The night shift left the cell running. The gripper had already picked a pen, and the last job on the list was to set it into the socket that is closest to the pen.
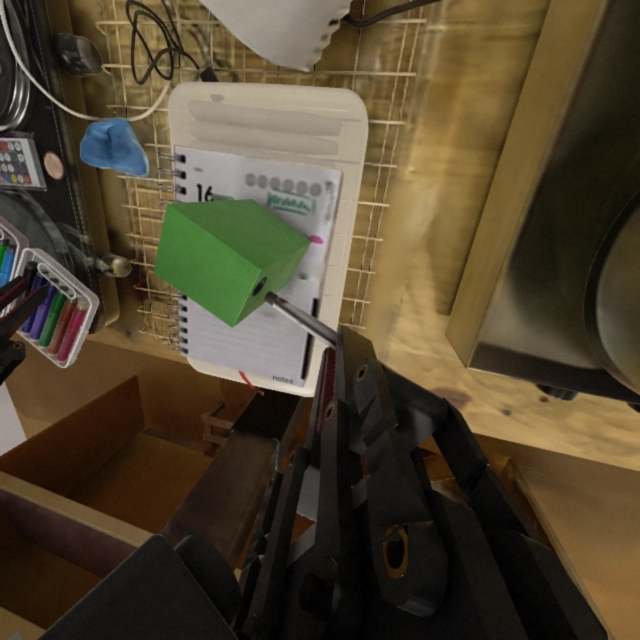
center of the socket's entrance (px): [259, 286]
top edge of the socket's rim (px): [265, 278]
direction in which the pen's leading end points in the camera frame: [-0.83, -0.55, 0.00]
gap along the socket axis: 0.5 cm
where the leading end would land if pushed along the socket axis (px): [259, 290]
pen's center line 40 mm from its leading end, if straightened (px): [317, 330]
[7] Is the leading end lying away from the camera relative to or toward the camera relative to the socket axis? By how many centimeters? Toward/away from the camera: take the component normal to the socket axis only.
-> Can't tell exactly from this view: probably between 0.3 cm toward and 0.8 cm away. A closer look or another angle would help.
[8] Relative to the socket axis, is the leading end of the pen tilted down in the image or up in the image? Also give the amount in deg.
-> down, 1.6°
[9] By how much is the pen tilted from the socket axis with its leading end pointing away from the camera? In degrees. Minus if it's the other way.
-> +1.2
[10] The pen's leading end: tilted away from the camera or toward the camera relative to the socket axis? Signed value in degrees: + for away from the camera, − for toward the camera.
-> +1.2
